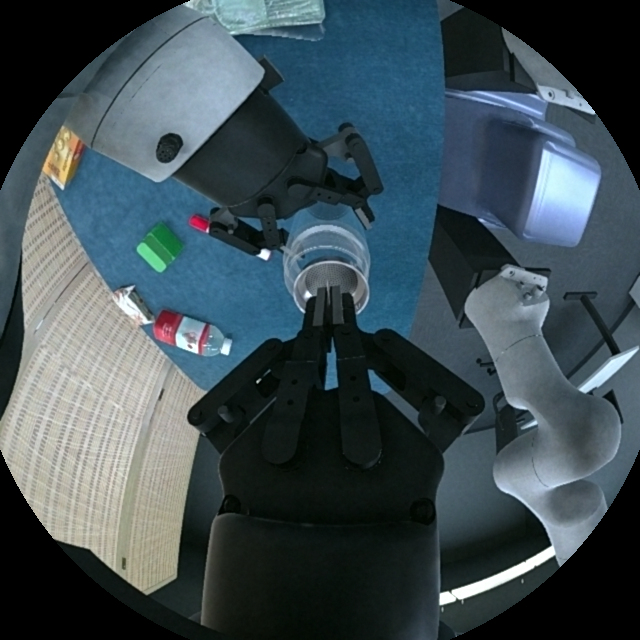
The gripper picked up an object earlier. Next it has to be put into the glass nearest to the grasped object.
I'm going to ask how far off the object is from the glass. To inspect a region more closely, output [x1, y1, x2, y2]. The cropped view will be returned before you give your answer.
[250, 190, 420, 360]
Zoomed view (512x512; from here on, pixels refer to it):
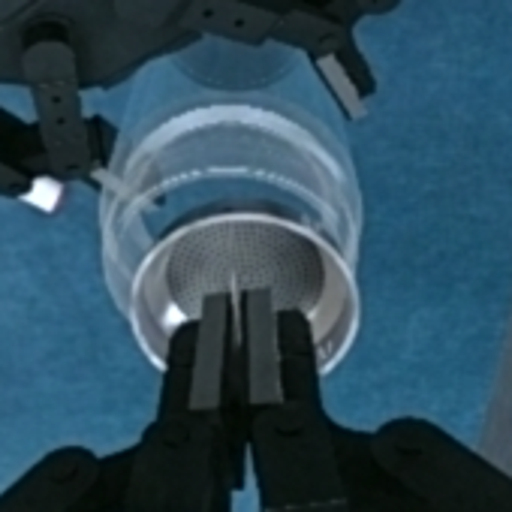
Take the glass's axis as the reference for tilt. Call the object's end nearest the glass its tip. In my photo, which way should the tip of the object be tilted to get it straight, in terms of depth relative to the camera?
Toward the camera
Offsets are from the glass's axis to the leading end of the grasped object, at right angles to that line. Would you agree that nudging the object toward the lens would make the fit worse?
Yes
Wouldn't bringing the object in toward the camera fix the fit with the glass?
No
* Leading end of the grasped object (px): (245,278)
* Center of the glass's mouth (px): (229,274)
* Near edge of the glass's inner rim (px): (230,177)
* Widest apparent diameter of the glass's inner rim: 228 px
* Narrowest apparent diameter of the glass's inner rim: 173 px
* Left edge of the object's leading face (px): (156,276)
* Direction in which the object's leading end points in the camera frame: [0.05, -0.68, 0.73]
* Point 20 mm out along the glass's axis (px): (227,331)
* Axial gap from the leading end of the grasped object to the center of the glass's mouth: 4.1 mm
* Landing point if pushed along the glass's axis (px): (245,267)
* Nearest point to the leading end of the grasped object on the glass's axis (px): (229,285)
